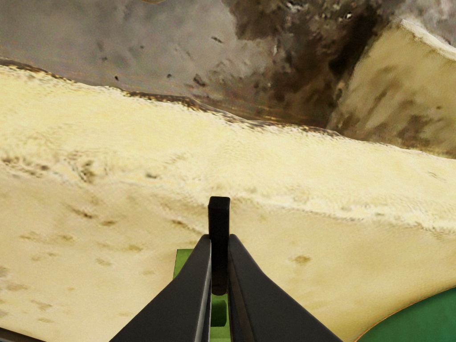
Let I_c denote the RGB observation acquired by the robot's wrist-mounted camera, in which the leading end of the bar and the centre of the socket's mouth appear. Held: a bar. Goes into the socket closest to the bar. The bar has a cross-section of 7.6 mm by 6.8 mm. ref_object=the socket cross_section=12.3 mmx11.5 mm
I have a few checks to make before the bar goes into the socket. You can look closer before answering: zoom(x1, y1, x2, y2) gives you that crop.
zoom(170, 220, 280, 330)
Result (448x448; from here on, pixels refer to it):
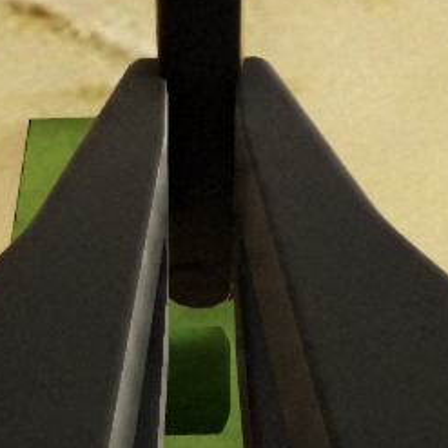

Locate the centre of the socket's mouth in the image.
(172, 379)

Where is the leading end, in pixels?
(204, 281)

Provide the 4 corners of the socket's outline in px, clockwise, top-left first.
(119, 328), (230, 326), (229, 434), (111, 436)

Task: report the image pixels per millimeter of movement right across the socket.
9.4

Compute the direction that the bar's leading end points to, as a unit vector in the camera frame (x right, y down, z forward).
[-0.01, 0.83, 0.56]

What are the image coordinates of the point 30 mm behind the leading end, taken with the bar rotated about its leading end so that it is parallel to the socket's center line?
(180, 100)

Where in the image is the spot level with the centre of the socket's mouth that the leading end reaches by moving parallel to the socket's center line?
(214, 354)

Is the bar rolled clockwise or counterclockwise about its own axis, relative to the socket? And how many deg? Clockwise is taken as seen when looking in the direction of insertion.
clockwise, 5°

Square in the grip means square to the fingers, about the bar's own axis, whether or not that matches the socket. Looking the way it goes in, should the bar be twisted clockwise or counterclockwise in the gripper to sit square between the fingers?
It should be twisted counterclockwise in the gripper.

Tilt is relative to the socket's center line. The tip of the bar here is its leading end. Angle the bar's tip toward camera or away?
away

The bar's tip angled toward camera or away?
toward

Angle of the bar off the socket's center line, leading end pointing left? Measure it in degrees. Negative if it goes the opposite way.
5

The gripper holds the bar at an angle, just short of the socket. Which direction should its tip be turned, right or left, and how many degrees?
Right, 5 degrees

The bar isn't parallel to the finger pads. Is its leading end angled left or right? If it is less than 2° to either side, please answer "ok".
ok

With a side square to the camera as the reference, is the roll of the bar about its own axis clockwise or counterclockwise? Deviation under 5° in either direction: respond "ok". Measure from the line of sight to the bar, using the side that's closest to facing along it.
clockwise

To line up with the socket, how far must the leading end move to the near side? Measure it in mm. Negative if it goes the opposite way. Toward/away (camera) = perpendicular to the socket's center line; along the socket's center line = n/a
1.7
